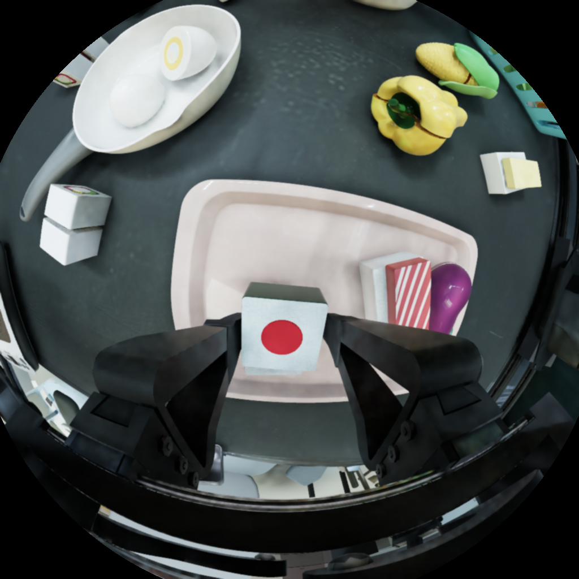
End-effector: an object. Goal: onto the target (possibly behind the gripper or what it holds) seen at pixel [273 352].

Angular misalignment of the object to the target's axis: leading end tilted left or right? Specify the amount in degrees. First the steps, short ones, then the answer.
Leading end at (282, 317)
20 mm back along its center line: (281, 336)
If it were straight, that would be at (284, 336)
The difference has a component of 2.4 px left
At about 2.22 px/mm, that's 2.4 / 2.22 = 1.1 mm
Its back end leans asin(1.1 / 20) = 3° that way, so its leading end points right
=> right, 3 degrees

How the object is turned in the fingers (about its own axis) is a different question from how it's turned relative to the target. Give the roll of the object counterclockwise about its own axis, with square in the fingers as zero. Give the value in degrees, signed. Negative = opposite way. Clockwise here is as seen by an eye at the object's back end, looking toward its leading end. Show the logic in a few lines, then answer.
Across its leading end, its midline runs from (247, 313) to (315, 319)
Square in the fingers, that would run from (247, 317) to (316, 316)
So it's rolled about 6° clockwise
=> -6

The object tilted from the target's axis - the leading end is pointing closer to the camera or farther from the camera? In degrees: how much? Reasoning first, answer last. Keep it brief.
Leading end at (282, 317)
20 mm back along its center line: (281, 336)
If it were straight, that would be at (284, 336)
The difference has a component of 0.7 px farther from the camera
At about 1.9 px/mm, that's 0.7 / 1.9 = 0.4 mm
Its back end leans asin(0.4 / 20) = 1° that way, so its leading end points closer to the camera
=> closer, 1 degree

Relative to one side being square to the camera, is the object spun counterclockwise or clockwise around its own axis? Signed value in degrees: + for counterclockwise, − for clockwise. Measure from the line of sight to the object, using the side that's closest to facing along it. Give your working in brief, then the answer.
Across its leading end, its midline runs from (247, 313) to (315, 319)
Square to the camera, that would run from (247, 316) to (316, 317)
So it's rolled about 5° clockwise
=> -5

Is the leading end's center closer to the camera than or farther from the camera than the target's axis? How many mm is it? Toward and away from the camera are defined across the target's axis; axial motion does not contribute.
closer, 24.3 mm

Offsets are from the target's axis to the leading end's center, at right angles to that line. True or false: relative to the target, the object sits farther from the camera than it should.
False

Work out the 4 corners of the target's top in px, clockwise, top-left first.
(240, 324), (307, 324), (302, 375), (244, 375)

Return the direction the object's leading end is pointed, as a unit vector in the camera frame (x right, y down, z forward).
[-0.03, -0.33, 0.94]

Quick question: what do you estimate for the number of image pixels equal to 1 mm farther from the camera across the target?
1.4

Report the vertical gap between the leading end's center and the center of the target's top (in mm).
2.8 mm

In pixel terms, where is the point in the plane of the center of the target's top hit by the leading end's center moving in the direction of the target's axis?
(281, 314)
